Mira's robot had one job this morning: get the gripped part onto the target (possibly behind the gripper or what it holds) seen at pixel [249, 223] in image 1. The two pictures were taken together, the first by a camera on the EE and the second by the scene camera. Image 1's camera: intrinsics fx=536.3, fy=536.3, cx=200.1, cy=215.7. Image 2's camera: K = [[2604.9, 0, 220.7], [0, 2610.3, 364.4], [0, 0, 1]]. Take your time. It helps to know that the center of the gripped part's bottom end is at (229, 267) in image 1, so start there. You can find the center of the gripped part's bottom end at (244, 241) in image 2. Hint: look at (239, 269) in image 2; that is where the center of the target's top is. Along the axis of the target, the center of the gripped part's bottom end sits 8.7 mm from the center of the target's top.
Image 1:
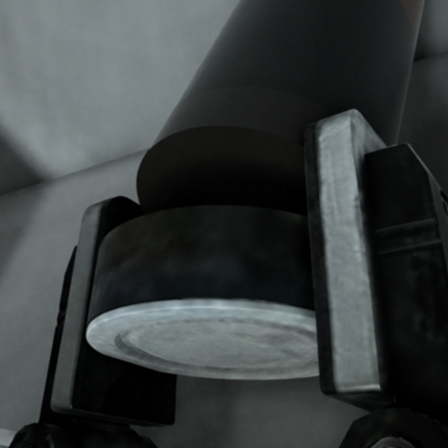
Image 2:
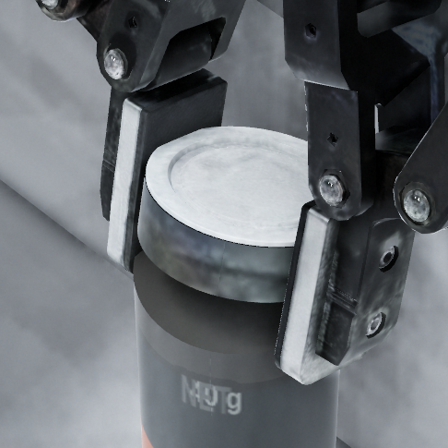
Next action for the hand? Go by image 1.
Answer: Tilt the gripped part's rear end 18° to the left and 9° toward the viewer, pivoting on its leading end. Shift the gripped part 1 mm toward the viewer. Then slide it straight on.
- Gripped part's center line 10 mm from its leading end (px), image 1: (227, 331)
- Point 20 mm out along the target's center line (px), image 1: (208, 328)
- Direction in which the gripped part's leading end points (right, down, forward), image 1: [0.06, -0.89, 0.46]
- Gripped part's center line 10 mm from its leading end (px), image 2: (252, 195)
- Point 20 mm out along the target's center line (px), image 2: (239, 201)
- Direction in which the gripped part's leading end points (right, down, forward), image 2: [-0.13, 0.81, 0.57]
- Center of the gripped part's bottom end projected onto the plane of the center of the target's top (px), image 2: (244, 270)
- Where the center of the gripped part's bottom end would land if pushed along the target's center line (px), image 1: (246, 226)

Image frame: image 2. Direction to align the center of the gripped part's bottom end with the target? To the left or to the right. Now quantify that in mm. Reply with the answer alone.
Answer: 1 mm left

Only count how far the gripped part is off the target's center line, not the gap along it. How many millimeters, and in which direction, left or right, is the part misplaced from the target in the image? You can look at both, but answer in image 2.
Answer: 1 mm, right
